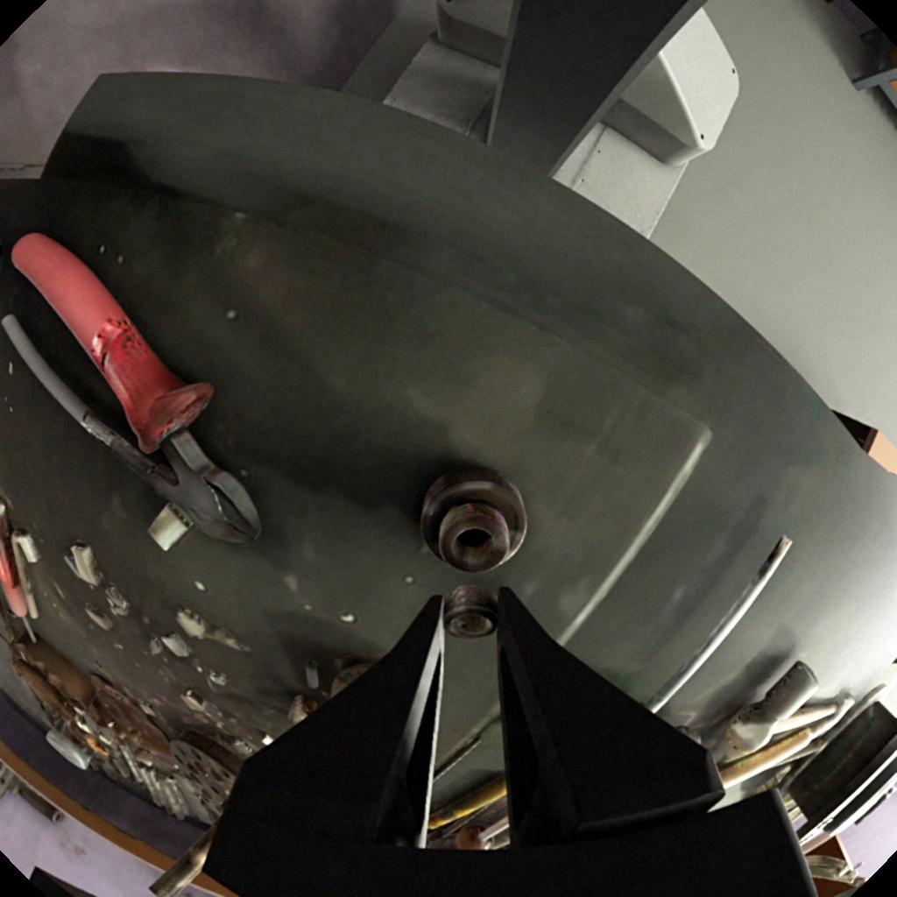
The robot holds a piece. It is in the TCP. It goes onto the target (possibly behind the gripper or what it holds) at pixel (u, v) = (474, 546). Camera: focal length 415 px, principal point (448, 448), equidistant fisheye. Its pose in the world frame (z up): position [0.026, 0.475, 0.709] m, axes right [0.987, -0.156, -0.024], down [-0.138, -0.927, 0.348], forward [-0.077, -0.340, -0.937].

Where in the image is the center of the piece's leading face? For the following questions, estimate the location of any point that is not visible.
(470, 600)
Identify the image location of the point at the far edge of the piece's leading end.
(471, 616)
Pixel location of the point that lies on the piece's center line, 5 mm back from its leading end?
(470, 614)
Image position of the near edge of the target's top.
(473, 516)
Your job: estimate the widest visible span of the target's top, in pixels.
71 px
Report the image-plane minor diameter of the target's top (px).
58 px
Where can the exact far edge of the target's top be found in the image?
(475, 575)
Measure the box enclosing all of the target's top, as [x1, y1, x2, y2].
[439, 516, 510, 574]
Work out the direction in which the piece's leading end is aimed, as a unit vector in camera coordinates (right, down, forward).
[0.04, -0.53, 0.85]
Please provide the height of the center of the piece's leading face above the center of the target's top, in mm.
1.9 mm
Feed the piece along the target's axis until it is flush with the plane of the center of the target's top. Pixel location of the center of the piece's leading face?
(470, 596)
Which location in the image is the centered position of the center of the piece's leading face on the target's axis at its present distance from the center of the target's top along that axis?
(474, 551)
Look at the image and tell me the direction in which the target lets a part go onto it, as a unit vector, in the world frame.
[0.00, 0.00, -1.00]
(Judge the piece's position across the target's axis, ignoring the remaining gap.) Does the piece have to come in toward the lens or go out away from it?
in
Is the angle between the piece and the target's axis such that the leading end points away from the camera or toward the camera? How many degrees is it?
Toward, 12°
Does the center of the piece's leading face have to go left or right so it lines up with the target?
Right
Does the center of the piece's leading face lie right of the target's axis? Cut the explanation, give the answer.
No
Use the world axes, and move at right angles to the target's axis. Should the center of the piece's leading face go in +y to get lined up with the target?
Yes
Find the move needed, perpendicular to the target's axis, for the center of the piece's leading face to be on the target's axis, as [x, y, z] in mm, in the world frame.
[3.4, 17.3, 0.0]
